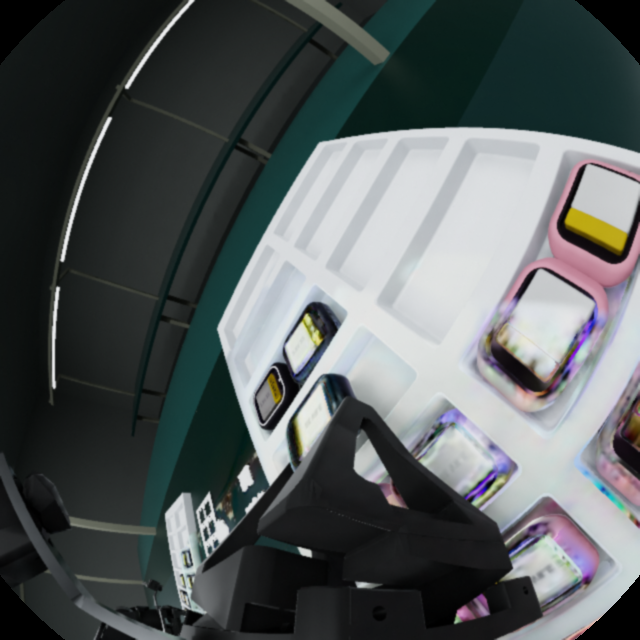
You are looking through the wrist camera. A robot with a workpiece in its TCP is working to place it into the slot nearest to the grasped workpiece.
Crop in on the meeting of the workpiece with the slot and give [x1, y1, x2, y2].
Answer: [210, 290, 520, 600]
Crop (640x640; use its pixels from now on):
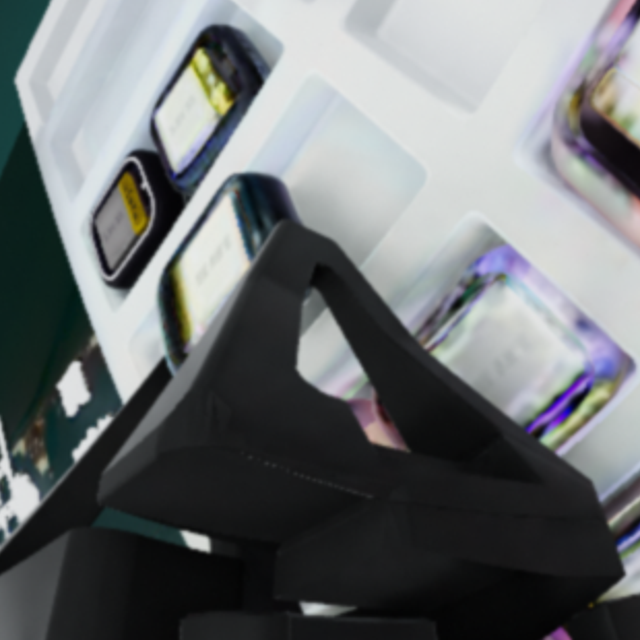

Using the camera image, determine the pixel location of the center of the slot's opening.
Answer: (240, 287)

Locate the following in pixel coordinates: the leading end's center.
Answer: (247, 286)

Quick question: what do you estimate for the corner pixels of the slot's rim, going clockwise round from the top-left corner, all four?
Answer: (313, 61), (432, 177), (175, 464), (124, 344)

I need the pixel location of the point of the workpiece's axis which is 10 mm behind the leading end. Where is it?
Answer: (213, 278)

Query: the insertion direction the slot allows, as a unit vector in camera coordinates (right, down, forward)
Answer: [0.77, 0.26, 0.59]

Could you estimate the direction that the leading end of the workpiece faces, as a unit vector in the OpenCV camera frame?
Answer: [0.84, 0.38, 0.39]

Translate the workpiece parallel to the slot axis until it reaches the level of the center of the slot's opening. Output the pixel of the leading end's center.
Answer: (263, 286)

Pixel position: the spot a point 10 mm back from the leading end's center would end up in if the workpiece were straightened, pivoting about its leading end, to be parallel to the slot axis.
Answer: (215, 285)

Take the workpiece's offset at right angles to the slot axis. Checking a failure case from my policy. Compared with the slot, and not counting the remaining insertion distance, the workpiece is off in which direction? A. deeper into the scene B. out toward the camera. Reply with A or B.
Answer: B

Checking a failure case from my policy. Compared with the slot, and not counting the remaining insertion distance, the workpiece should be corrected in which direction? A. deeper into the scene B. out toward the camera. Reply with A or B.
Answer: A

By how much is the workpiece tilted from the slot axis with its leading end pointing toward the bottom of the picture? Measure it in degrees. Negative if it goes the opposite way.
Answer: +11

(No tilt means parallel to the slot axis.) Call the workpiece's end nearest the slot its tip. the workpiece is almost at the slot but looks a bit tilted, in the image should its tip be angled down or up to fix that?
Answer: its tip should be angled up.

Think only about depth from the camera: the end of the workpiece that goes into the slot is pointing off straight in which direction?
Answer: Toward the camera

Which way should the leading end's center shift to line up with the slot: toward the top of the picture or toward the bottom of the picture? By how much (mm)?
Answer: 0 mm

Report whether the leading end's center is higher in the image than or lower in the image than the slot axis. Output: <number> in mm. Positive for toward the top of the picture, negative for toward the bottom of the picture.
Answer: 0

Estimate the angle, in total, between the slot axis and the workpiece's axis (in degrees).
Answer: 14
